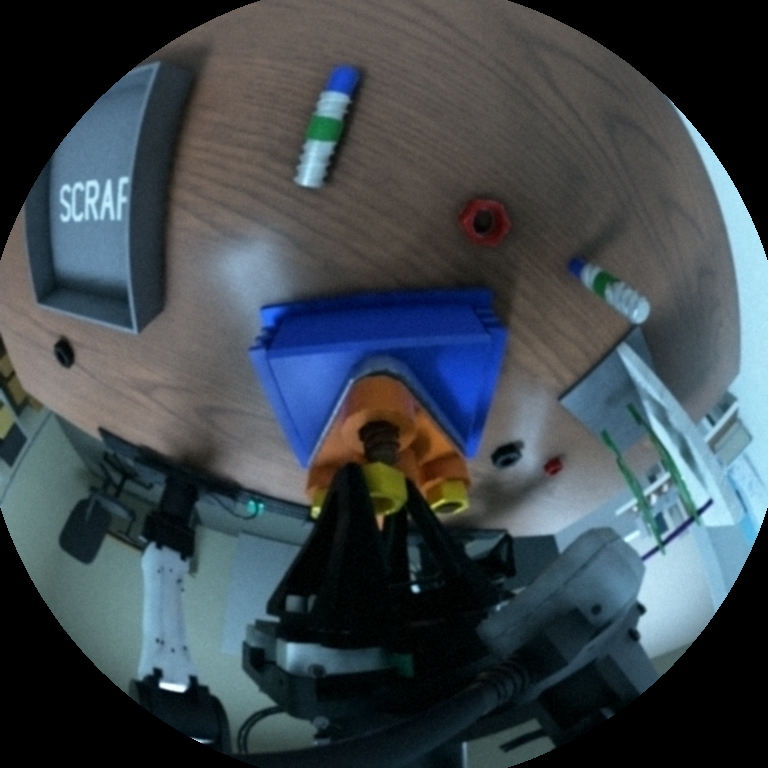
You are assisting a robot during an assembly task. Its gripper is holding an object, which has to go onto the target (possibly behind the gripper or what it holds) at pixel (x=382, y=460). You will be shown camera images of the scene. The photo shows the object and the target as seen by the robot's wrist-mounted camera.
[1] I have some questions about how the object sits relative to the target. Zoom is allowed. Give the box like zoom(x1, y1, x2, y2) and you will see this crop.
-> zoom(330, 410, 440, 520)
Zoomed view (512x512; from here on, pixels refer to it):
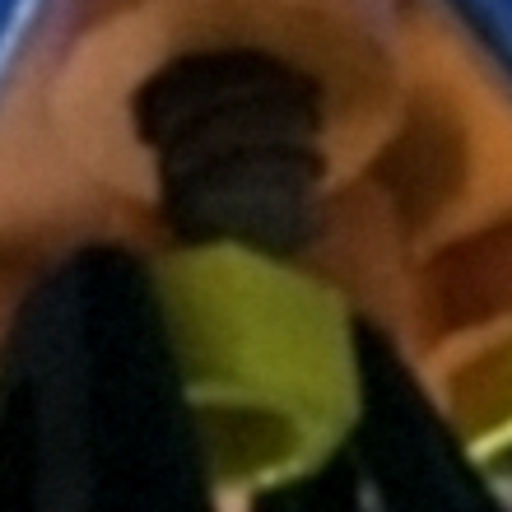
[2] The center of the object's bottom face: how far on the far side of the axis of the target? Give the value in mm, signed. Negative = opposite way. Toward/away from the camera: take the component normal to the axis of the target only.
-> +6.1
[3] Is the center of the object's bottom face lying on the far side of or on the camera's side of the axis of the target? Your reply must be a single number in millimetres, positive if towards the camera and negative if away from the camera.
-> -6.1
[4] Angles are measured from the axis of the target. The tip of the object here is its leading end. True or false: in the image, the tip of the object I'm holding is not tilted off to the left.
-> False
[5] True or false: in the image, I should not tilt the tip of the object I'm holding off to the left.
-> True
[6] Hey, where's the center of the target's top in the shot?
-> x=243, y=233
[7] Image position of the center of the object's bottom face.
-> x=194, y=319
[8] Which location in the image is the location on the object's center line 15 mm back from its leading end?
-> x=202, y=439
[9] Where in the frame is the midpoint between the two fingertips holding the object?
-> x=212, y=310
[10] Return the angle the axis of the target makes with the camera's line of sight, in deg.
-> 56.5 degrees
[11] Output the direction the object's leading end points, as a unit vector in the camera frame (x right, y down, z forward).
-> [-0.08, -0.66, 0.74]
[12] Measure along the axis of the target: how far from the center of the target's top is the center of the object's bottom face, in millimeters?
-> 7.6 mm
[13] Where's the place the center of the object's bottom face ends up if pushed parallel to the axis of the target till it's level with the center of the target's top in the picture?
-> x=194, y=263
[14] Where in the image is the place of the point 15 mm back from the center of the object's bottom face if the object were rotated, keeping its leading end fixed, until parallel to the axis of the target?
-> x=196, y=439
